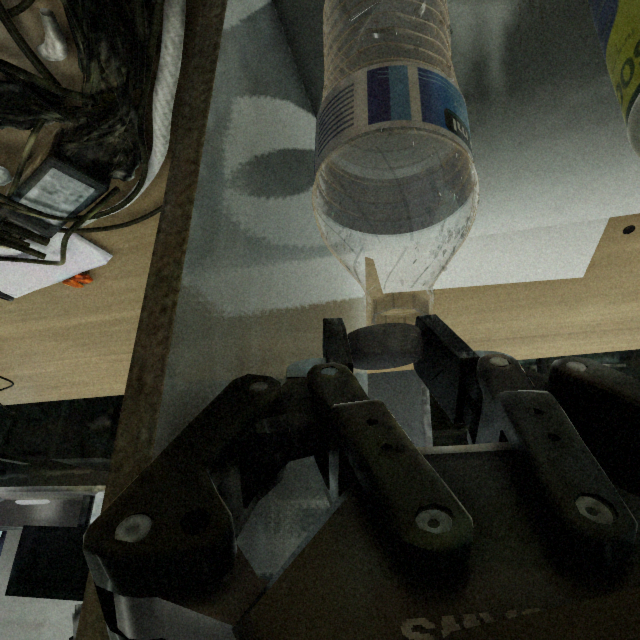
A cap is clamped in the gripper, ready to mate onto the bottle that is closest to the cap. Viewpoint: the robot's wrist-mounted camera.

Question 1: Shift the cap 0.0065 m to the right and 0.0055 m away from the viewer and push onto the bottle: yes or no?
No. Swing the cap's tail end 5° to the left and 7° toward the viewer, pivoting on its leading end. Then make that move, and push it straight on.
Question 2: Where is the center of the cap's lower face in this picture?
(381, 335)
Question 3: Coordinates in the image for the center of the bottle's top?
(399, 319)
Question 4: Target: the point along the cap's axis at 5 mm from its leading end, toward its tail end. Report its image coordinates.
(383, 349)
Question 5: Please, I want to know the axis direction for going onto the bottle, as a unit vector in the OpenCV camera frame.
[0.02, -0.90, 0.43]
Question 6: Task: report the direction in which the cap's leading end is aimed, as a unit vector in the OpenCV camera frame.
[-0.08, -0.94, 0.33]
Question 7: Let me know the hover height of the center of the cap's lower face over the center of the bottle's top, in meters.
0.0082 m
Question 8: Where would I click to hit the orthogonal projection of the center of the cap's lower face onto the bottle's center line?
(400, 340)
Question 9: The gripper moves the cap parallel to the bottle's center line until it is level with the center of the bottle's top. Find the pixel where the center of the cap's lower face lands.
(380, 313)
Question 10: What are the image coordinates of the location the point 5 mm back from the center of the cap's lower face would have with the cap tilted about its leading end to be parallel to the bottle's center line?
(382, 348)
